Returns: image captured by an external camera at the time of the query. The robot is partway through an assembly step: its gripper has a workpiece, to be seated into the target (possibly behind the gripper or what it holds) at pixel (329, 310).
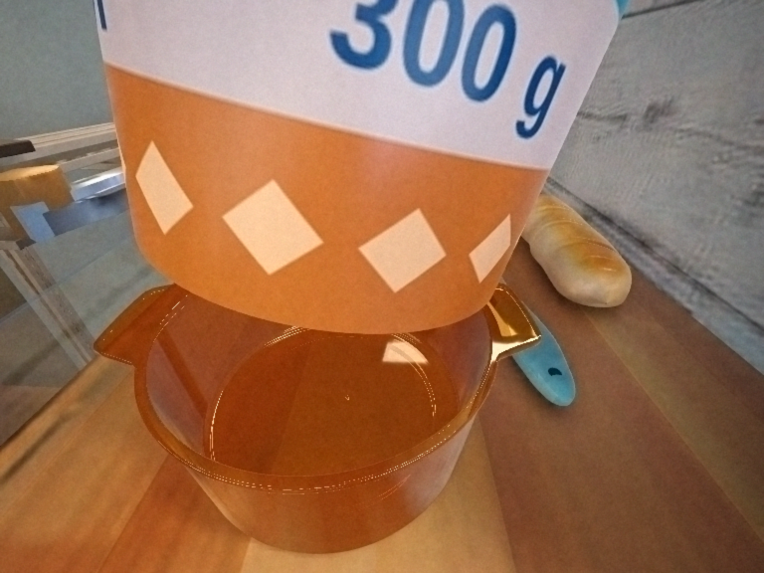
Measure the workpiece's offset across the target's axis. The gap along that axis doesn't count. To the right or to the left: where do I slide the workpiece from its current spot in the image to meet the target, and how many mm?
To the left, 3 mm
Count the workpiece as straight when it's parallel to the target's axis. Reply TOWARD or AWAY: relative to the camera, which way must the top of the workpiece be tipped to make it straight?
TOWARD
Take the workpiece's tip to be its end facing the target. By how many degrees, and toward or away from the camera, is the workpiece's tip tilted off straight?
2.0 degrees, toward the camera.
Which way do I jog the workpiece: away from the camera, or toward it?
away
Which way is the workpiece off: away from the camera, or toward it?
toward
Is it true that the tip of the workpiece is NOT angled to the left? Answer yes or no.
no
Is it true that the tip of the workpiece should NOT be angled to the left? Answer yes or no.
yes
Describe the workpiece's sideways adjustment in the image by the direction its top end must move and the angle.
Left, 12.0°
